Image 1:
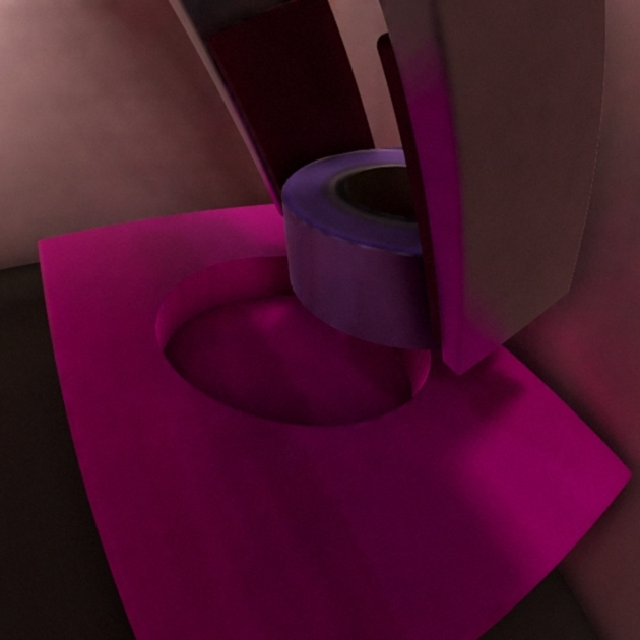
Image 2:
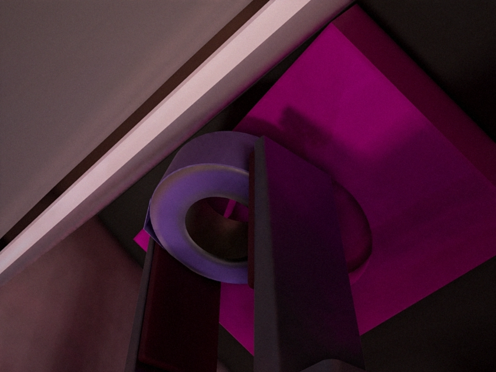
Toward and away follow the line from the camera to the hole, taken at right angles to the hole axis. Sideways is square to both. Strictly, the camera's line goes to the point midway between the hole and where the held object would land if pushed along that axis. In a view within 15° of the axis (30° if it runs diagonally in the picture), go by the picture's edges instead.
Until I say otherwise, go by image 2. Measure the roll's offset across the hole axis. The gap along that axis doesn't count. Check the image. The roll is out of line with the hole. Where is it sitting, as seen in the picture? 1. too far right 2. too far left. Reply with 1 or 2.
2
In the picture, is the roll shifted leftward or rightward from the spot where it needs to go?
It's shifted leftward.
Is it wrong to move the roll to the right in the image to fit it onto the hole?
No
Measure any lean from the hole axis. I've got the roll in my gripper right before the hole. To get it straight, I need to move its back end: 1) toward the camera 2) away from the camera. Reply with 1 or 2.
1
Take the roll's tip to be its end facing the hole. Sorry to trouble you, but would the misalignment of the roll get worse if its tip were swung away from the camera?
No
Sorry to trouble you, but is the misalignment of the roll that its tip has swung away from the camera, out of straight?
No
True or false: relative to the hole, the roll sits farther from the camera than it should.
False
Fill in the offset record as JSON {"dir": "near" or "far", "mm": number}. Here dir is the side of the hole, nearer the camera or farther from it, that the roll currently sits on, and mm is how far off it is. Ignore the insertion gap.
{"dir": "near", "mm": 4}
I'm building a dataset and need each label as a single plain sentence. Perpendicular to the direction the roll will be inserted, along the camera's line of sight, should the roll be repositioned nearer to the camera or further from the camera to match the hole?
It should be repositioned further from the camera.
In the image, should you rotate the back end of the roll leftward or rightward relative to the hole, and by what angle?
Leftward, 13°
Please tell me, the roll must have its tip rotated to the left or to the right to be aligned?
To the right.
